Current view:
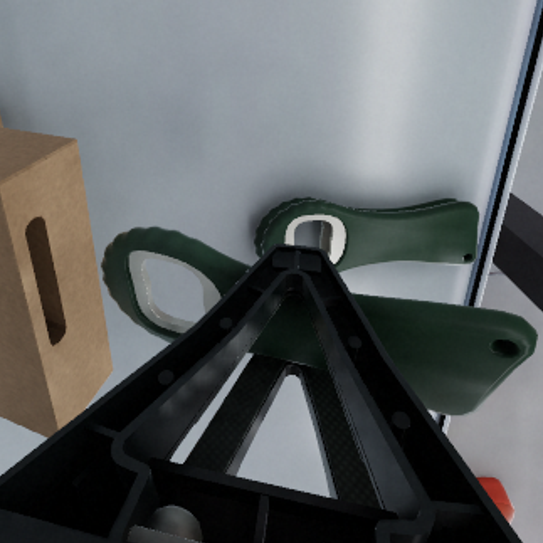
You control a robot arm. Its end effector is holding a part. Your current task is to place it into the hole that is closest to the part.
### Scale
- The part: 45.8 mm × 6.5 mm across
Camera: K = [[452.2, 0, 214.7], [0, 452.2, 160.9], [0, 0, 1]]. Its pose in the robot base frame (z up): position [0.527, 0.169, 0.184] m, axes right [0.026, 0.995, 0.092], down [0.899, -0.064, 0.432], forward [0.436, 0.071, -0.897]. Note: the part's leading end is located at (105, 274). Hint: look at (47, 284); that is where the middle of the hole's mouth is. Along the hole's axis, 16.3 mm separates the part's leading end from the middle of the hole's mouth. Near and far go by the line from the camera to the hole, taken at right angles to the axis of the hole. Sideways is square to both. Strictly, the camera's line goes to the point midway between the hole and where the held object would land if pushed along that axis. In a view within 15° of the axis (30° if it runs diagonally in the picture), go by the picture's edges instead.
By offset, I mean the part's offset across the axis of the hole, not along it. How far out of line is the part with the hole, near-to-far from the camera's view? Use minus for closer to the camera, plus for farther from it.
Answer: +3.4 mm
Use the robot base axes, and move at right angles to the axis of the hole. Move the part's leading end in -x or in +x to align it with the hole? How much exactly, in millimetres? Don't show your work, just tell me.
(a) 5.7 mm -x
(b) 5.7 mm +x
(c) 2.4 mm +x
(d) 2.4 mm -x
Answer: c
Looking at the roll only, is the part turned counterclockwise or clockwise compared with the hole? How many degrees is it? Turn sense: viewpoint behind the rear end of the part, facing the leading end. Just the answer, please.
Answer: Counterclockwise, 8 degrees
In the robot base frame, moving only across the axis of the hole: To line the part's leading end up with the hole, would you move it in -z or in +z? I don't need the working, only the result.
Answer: +z
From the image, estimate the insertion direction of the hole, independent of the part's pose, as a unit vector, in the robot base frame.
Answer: [0.00, -0.89, -0.46]
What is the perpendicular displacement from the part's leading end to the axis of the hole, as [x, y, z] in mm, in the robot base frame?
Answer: [2.4, -3.5, 6.8]
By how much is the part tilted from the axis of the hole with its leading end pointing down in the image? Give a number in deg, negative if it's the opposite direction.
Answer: 1
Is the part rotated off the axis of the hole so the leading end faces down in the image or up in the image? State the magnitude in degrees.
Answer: Down, 1 degree
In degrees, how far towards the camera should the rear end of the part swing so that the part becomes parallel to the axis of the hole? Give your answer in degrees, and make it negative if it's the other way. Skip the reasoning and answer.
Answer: -1
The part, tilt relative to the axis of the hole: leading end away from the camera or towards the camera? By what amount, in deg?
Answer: Away, 1 degree
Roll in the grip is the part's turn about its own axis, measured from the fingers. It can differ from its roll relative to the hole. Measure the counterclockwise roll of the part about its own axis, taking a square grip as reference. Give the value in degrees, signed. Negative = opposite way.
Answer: 0
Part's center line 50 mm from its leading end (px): (261, 312)
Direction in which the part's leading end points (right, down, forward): [-0.93, -0.11, 0.36]
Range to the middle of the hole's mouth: 15.4 cm
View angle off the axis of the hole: 54 degrees
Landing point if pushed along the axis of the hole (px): (62, 263)
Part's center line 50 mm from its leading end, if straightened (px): (261, 317)
